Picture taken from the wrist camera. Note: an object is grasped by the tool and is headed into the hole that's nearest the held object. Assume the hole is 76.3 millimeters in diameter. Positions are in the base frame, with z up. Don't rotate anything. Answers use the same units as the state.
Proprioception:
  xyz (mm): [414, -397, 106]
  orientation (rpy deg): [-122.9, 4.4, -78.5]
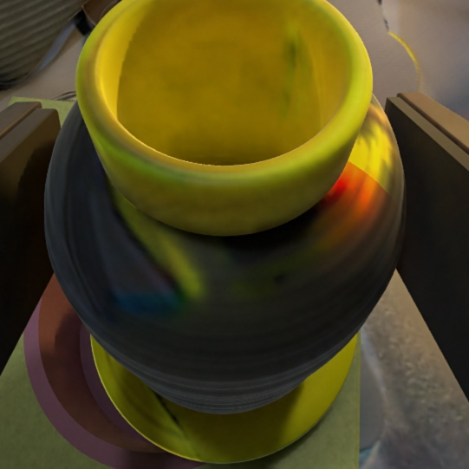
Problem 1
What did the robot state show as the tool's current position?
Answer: [414, -397, 106]
